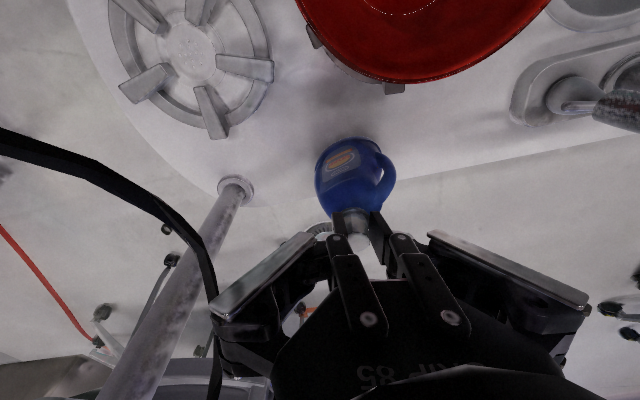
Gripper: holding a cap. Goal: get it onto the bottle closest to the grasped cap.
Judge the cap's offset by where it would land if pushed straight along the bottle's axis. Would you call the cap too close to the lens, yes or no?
No
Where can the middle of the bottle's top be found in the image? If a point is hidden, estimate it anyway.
(354, 214)
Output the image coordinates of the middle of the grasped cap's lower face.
(352, 220)
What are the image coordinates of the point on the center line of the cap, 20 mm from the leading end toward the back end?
(355, 238)
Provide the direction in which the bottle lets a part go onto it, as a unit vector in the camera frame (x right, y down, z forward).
[0.01, -0.58, 0.82]
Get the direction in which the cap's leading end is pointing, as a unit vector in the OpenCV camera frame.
[0.04, -0.58, 0.82]
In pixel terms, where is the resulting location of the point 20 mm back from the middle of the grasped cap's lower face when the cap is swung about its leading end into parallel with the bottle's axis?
(356, 238)
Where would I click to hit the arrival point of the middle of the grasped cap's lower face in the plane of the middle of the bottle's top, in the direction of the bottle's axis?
(352, 216)
